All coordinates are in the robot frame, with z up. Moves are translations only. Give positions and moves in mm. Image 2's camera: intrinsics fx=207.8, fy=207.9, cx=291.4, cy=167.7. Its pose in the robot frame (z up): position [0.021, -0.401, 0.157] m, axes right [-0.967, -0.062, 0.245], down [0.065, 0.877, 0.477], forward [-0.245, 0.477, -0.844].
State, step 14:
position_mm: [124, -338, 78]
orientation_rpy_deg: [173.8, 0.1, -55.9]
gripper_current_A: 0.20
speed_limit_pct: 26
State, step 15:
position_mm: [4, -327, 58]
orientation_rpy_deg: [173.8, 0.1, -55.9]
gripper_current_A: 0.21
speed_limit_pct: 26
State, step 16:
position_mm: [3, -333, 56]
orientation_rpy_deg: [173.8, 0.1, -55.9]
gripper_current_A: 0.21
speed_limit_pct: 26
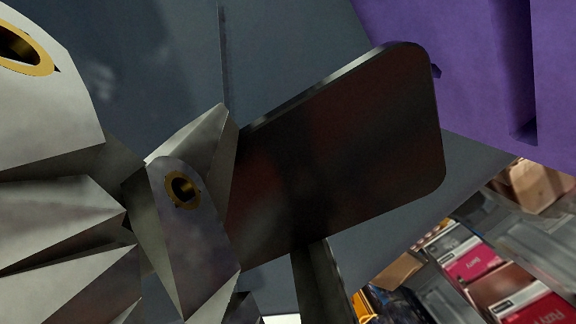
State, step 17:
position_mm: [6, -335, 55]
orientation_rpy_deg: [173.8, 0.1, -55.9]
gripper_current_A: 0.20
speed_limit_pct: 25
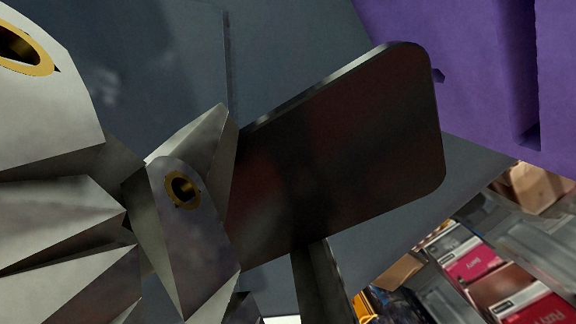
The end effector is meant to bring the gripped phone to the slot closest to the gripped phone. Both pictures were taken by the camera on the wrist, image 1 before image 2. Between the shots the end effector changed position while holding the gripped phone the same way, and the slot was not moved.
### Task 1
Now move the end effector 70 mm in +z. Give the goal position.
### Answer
[6, -335, 125]

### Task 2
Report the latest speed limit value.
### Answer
25%
